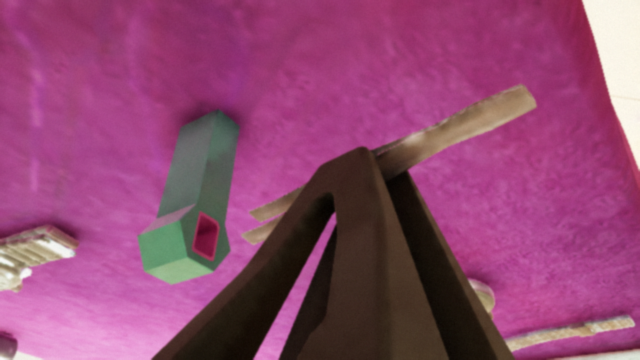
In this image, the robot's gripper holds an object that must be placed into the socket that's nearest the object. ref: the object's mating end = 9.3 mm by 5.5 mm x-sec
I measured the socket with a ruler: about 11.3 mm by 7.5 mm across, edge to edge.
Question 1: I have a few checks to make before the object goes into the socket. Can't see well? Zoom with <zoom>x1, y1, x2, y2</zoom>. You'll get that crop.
<zoom>150, 170, 310, 330</zoom>
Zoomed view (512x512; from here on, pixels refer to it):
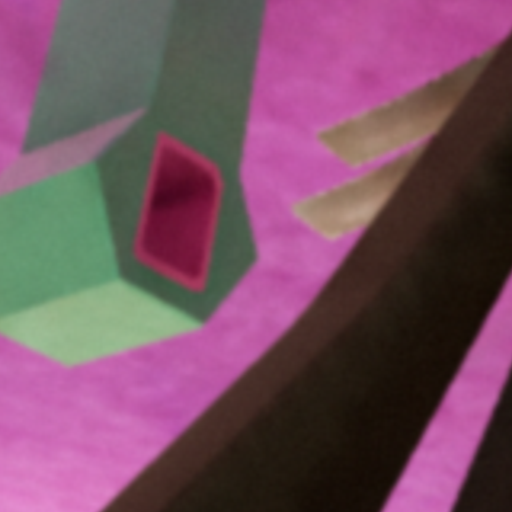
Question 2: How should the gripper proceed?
Swing the object's tail end 6 deg toward the bottom of the picture, pivoting on its leading end. Twist it 11 deg anticlockwise, as seen from its tail end. Shift the object 1.9 mm toward the top of the picture and 3.1 mm away from the viewer. Then guide it straight in.
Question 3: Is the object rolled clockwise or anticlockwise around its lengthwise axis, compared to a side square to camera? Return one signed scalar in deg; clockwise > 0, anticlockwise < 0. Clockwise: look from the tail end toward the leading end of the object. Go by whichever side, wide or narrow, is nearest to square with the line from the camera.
-36
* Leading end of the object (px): (320, 187)
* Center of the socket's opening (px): (180, 212)
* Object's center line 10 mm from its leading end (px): (403, 146)
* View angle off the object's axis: 50 deg
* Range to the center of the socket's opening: 17.6 cm
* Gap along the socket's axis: 19.1 mm
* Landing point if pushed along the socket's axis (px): (164, 239)
